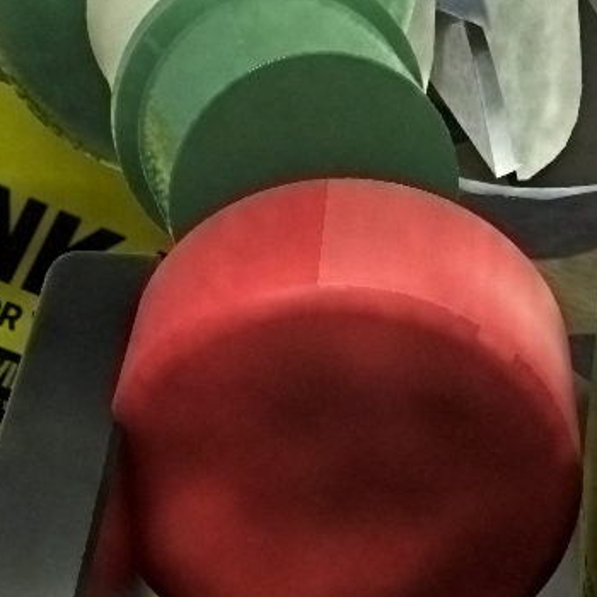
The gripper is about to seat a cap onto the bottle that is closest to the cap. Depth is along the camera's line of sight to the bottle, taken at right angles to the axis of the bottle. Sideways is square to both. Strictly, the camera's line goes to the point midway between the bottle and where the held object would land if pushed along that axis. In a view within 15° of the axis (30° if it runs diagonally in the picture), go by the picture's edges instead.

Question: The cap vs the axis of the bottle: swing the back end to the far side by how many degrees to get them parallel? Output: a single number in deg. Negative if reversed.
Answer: 0

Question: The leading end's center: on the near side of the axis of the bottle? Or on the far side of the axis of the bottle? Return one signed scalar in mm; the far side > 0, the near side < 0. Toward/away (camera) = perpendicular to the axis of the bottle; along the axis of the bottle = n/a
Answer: +1.0

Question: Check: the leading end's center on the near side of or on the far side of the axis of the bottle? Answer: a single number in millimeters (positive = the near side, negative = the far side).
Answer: -1.0

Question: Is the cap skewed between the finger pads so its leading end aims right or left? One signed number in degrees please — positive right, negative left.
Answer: +1

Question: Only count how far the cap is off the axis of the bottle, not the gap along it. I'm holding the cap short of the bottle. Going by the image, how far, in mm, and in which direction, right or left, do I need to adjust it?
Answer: 3.6 mm, right

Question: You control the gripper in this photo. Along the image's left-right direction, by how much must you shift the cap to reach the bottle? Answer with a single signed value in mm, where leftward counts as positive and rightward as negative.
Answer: -3.6 mm

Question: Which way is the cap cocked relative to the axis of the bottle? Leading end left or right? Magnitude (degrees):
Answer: Right, 16°

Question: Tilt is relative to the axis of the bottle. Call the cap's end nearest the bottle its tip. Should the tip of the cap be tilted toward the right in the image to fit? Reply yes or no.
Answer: no

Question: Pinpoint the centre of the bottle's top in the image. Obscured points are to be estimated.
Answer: (316, 196)

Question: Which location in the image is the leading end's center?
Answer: (350, 369)

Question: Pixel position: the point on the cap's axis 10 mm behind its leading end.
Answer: (343, 465)

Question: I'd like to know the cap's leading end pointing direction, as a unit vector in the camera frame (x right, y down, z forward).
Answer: [0.03, -0.46, 0.89]

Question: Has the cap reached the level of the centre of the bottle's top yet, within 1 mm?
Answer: No

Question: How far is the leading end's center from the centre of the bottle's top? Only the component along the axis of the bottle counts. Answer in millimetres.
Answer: 24.0 mm

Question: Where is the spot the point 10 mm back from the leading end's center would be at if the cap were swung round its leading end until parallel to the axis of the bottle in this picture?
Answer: (388, 442)

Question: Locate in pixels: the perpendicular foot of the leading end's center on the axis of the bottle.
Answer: (394, 326)

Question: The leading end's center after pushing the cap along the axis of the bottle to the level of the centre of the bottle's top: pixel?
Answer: (278, 233)

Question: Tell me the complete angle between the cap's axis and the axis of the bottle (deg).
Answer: 16°
